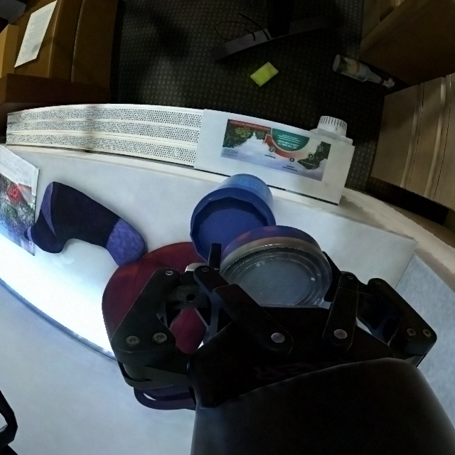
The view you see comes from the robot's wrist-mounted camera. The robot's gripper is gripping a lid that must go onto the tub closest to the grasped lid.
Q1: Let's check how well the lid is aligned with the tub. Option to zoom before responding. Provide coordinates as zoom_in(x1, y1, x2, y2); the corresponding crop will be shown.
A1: zoom_in(150, 140, 380, 370)
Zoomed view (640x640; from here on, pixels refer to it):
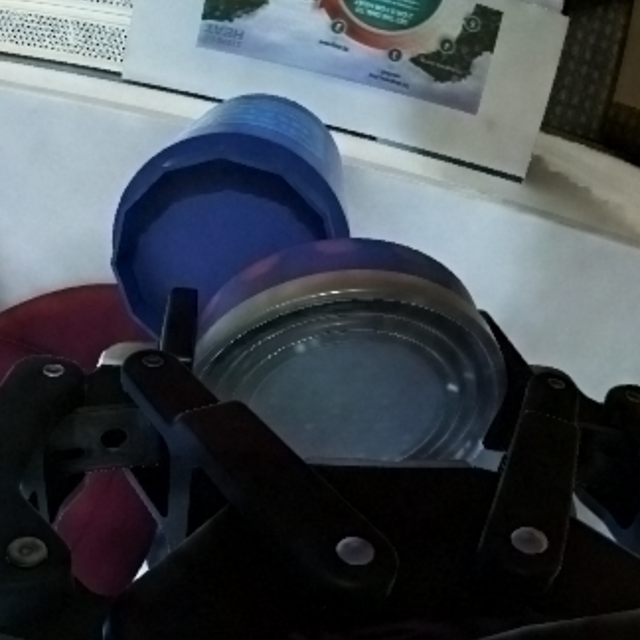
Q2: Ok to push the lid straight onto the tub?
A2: No. Swing the lid's tail end 8° left and 11° to the near side, pivoting on its leading end. Move the lid 34.3 mm left and 8.0 mm to the near side. Then slide it straight on.
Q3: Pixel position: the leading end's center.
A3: (337, 365)
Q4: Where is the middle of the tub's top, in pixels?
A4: (221, 268)
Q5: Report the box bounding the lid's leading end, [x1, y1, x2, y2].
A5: [188, 237, 481, 457]
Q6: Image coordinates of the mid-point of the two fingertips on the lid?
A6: (325, 317)
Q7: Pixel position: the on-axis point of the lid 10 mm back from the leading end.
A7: (341, 394)
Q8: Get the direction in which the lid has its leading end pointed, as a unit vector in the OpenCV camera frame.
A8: [0.05, -0.53, 0.85]
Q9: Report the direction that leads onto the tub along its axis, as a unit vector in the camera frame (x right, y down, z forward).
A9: [0.16, -0.35, 0.92]
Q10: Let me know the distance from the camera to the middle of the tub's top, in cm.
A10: 17.7 cm
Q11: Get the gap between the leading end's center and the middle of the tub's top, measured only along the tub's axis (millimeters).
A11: 28.4
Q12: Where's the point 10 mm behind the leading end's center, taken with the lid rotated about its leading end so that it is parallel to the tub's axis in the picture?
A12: (337, 387)
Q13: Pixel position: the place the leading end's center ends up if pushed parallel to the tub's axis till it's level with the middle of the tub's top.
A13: (336, 312)
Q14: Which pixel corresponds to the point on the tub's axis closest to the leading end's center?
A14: (203, 314)
